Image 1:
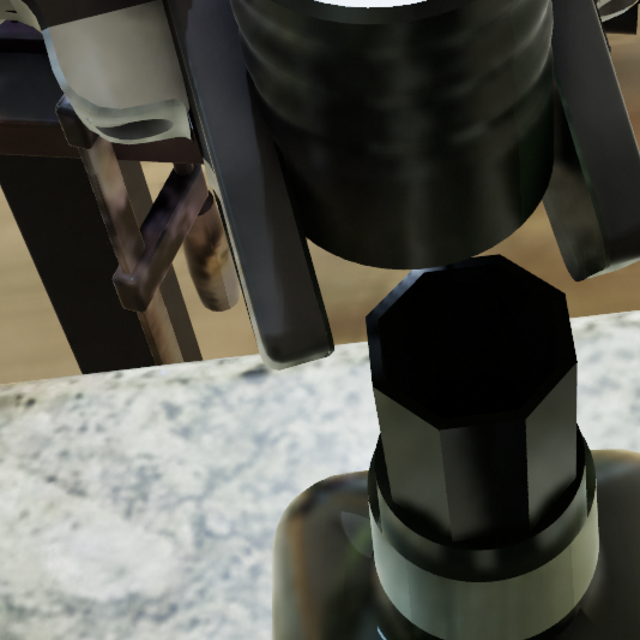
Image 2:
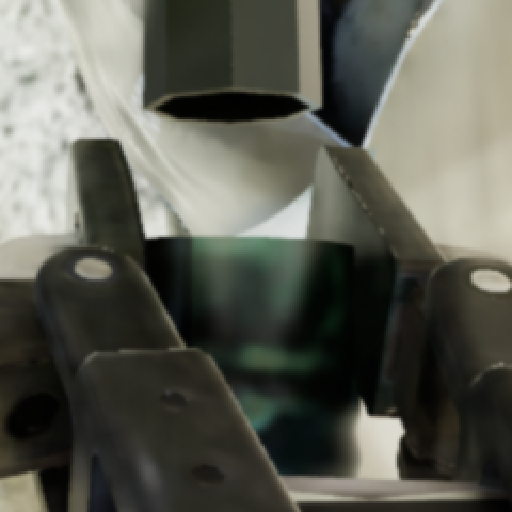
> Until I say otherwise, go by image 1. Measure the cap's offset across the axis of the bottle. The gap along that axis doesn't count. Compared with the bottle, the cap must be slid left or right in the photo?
Right
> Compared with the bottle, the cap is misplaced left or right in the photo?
Left
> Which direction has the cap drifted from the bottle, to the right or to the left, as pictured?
It has drifted to the left.
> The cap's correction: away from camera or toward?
Toward the camera.
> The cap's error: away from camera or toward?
Away from the camera.
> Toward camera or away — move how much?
10 mm toward the camera.
